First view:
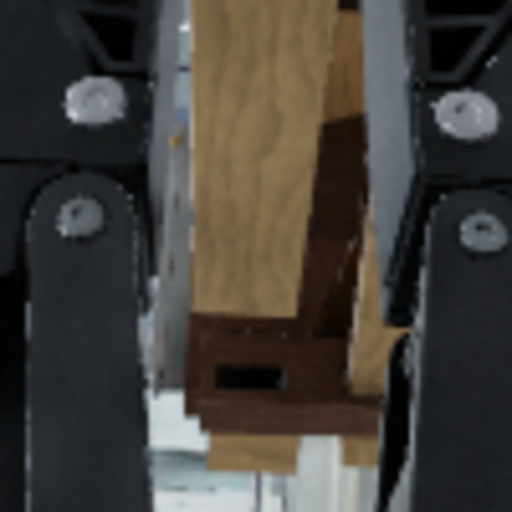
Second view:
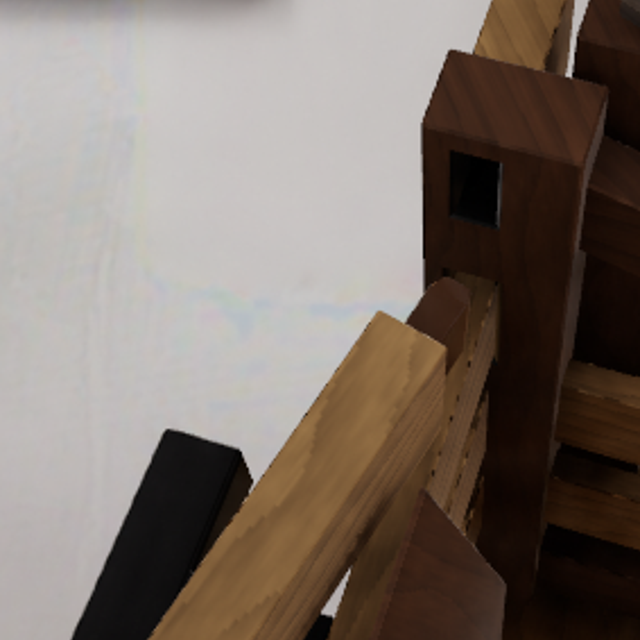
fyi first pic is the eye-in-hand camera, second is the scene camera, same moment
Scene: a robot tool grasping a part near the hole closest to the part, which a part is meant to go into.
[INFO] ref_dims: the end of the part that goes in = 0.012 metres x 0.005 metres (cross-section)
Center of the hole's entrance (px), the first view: [250, 377]
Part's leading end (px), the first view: [244, 319]
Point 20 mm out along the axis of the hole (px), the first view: [253, 318]
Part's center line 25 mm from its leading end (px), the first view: [247, 262]
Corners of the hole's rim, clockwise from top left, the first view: [219, 366], [281, 368], [282, 388], [218, 386]
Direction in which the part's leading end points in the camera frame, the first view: [0.00, 0.66, 0.76]
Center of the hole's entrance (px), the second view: [475, 191]
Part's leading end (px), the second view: [457, 302]
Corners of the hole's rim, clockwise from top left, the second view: [453, 153], [499, 165], [495, 227], [452, 216]
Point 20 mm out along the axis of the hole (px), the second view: [426, 329]
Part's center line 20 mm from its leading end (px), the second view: [366, 436]
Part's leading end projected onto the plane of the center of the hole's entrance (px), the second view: [496, 188]
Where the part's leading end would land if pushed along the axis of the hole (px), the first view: [242, 367]

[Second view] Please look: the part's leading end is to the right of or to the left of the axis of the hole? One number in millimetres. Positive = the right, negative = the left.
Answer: 2.4

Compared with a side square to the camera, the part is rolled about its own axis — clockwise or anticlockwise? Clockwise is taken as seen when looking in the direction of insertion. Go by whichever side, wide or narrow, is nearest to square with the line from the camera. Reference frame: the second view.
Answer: Anticlockwise

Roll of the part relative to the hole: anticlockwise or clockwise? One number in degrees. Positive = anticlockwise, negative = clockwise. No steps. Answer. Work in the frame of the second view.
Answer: -1

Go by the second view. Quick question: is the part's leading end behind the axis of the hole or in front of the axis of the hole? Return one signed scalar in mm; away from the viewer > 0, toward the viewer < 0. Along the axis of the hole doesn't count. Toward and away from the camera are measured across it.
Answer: -2.3

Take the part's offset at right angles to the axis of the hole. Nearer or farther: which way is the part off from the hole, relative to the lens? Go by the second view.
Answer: Nearer

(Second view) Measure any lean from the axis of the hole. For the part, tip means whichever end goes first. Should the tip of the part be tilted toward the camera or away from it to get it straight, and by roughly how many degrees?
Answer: Away from the camera, 2°

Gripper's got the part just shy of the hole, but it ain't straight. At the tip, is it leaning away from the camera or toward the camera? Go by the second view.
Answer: Toward

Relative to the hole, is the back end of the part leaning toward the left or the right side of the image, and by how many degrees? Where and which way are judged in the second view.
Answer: Toward the left side, 14 degrees

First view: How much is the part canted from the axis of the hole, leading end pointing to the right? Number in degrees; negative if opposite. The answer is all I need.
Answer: -1

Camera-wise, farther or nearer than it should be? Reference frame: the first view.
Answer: Farther

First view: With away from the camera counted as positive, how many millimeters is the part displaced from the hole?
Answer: 2.6 mm
